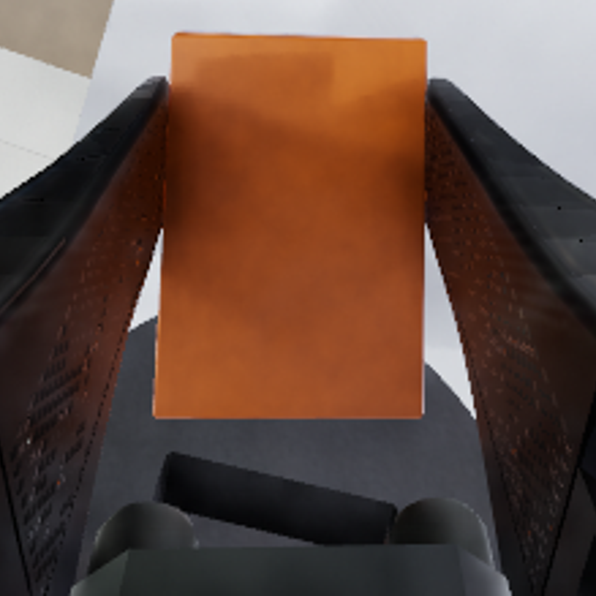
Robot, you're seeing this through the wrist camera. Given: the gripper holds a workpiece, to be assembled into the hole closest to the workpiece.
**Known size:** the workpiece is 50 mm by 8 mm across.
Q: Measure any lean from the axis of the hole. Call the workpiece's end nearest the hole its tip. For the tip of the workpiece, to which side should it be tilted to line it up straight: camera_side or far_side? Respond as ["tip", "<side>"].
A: ["tip", "far_side"]

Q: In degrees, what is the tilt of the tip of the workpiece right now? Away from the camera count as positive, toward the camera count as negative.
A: -14.7°

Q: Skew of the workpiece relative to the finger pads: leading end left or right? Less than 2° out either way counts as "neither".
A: neither

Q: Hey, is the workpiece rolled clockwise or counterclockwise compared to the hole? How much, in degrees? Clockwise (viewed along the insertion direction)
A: 5.2° counterclockwise

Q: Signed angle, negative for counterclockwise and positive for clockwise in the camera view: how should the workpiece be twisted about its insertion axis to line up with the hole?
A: 5.2°

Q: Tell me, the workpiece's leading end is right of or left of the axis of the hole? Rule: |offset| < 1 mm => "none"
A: Left

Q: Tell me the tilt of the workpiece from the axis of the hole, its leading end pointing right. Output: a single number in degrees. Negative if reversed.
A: 11.0

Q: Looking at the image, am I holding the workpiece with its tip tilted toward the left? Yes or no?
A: No

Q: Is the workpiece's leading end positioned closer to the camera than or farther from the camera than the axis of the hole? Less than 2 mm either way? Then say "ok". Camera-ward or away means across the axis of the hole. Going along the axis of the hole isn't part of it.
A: Closer

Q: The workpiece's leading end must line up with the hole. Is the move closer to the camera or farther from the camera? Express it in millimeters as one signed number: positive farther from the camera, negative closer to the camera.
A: 7.4
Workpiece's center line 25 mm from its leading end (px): (293, 268)
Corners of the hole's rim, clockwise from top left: (167, 450), (397, 504), (400, 564), (150, 504)
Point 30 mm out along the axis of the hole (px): (302, 390)
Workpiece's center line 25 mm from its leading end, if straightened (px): (313, 294)
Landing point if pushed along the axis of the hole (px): (260, 542)
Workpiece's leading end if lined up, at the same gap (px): (306, 373)
